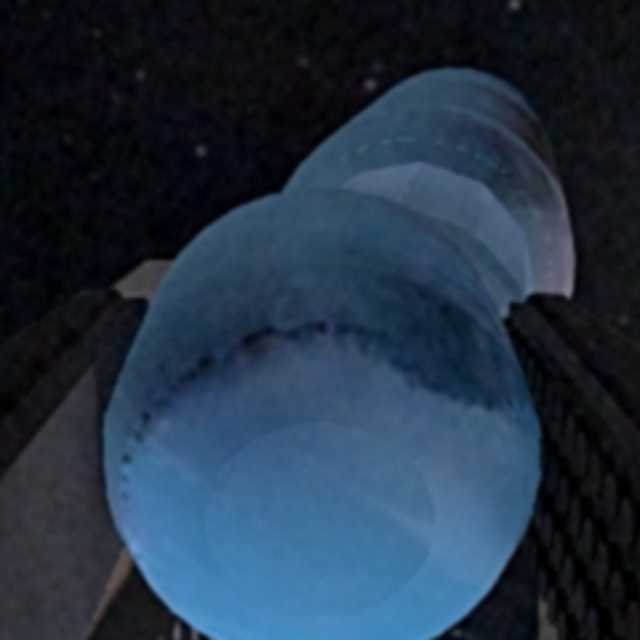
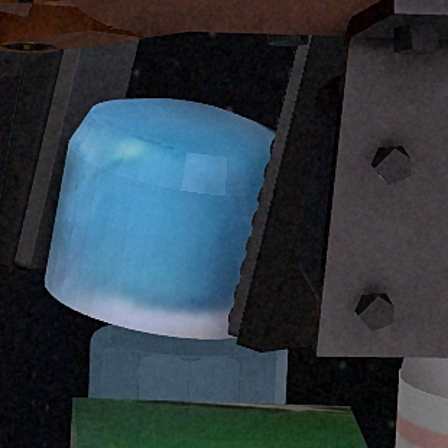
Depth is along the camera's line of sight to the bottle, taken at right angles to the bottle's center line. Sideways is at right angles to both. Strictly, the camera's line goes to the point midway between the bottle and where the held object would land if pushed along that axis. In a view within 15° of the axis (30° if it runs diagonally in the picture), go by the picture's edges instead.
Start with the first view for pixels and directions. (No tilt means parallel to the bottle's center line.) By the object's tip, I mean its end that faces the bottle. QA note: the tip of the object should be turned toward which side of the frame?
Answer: Right
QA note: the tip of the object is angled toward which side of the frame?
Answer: Left
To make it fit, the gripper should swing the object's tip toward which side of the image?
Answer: Right
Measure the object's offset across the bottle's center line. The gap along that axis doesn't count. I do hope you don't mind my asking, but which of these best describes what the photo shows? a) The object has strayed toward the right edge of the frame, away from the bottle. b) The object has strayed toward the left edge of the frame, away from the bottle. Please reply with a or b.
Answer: b
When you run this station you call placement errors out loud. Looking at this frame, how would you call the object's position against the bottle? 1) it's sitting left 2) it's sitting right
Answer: 1
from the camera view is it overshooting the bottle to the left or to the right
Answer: to the left
